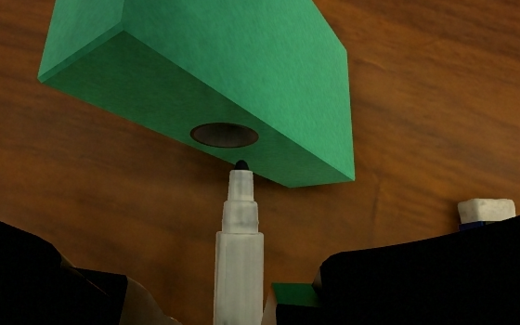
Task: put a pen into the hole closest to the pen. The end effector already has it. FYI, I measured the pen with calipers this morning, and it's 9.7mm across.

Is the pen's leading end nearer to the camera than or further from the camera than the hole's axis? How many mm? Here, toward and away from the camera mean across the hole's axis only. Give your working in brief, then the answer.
Leading end at (241,160), hole at (224,136)
Gap along the axis ≈ 3.9 mm
Pushed straight in, it lands at (242,142)
Its miss has a component of 5.6 px further from the camera
Scale that way ≈ 1.7 px/mm
Offset = 5.6 / 1.7 = 3.3 mm
Answer: Further, 3.3 mm

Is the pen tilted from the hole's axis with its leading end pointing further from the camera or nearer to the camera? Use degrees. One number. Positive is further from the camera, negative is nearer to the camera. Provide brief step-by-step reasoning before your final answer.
Leading end at (241,160)
30 mm back along its center line: (238,309)
If it were straight, that would be at (236,314)
The difference has a component of 3.2 px further from the camera
At about 0.74 px/mm, that's 3.2 / 0.74 = 4.3 mm
Its tail end leans asin(4.3 / 30) = 8° that way, so its leading end points nearer to the camera
Answer: -8
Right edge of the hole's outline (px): (254,137)
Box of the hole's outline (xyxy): [194, 124, 254, 146]
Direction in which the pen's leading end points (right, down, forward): [0.03, -0.99, 0.15]
